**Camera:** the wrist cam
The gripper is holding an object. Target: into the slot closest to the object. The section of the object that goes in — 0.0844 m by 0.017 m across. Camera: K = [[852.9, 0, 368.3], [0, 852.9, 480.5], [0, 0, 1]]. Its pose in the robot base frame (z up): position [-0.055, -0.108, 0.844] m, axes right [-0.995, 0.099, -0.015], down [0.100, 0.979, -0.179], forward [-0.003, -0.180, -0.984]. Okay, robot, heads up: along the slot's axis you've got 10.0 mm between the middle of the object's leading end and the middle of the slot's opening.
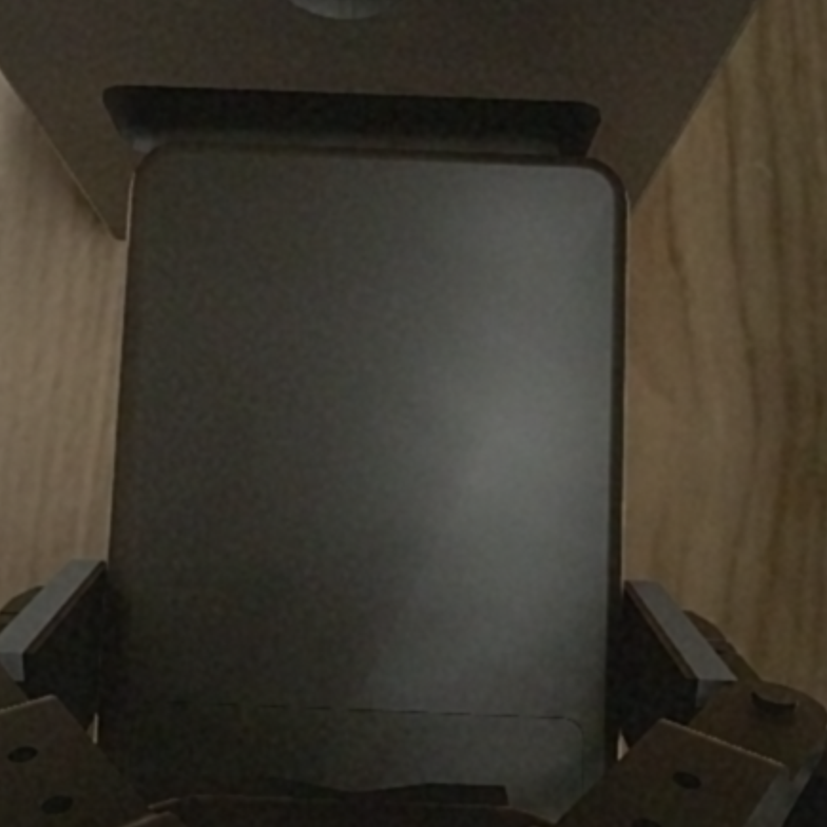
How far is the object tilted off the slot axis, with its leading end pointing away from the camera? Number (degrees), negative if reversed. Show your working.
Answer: Leading end at [381, 161]
50 mm back along its center line: [369, 445]
If it were straight, that would be at [366, 439]
The difference has a component of 6.5 px farther from the camera
At about 1.34 px/mm, that's 6.5 / 1.34 = 4.9 mm
Its tail end leans asin(4.9 / 50) = 6° that way, so its leading end points closer to the camera
Answer: -6

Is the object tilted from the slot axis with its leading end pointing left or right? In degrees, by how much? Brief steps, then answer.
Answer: Leading end at [381, 161]
50 mm back along its center line: [369, 445]
If it were straight, that would be at [366, 439]
The difference has a component of 4.1 px right
At about 5.98 px/mm, that's 4.1 / 5.98 = 0.7 mm
Its tail end leans asin(0.7 / 50) = 1° that way, so its leading end points left
Answer: Left, 1°

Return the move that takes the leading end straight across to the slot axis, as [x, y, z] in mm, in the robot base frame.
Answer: [6.0, -0.9, -6.5]

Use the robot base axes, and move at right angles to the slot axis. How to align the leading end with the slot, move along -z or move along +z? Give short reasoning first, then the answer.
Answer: Move right ≈ -5.7 mm, along [-0.99, 0.15, -0.05]
Move farther from the camera ≈ 6.8 mm, along [0.05, -0.01, -1.00]
z: -5.7 × -0.05 + 6.8 × -1.0 = -6.5 mm
Answer: -z

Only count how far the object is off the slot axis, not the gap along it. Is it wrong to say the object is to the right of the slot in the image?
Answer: No

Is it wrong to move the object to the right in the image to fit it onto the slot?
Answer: Yes

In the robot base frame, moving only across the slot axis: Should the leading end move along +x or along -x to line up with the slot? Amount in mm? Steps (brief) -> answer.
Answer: Move right ≈ -5.7 mm, along [-0.99, 0.15, -0.05]
Move farther from the camera ≈ 6.8 mm, along [0.05, -0.01, -1.00]
x: -5.7 × -0.99 + 6.8 × 0.05 = 6.0 mm
Answer: +x, 6.0 mm

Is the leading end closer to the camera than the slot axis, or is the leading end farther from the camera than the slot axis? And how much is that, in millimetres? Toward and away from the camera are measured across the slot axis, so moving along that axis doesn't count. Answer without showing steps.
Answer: Closer, 6.8 mm

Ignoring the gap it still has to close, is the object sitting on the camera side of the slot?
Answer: Yes

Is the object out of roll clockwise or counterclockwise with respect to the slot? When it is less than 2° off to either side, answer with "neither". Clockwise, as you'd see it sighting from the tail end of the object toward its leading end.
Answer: neither

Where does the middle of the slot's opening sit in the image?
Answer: [351, 129]

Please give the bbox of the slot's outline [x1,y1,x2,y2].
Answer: [92, 83, 608, 170]

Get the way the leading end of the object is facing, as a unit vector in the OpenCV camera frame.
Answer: [0.04, -1.00, 0.08]

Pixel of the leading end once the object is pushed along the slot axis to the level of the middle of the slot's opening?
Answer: [384, 109]
